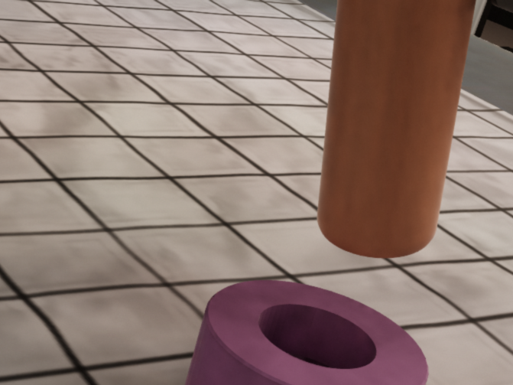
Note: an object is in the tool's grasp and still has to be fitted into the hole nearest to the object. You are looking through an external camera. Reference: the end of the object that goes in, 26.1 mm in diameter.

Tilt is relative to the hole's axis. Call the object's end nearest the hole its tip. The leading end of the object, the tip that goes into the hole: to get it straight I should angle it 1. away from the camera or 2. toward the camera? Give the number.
2
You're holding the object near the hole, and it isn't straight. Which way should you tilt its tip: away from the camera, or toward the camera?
toward
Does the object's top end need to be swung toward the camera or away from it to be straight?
The top end needs to be swung away from the camera.
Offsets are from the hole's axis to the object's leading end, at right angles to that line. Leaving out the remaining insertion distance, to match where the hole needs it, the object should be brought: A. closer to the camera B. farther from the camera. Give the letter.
A
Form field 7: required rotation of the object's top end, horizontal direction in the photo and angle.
Right, 9°
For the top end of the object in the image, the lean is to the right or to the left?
left
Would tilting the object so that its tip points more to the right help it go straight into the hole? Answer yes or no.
no
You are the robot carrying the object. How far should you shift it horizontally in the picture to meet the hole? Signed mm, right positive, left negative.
-4.6 mm
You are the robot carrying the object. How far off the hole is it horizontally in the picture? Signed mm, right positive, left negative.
+4.6 mm
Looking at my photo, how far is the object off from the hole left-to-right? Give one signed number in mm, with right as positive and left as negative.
+4.6 mm
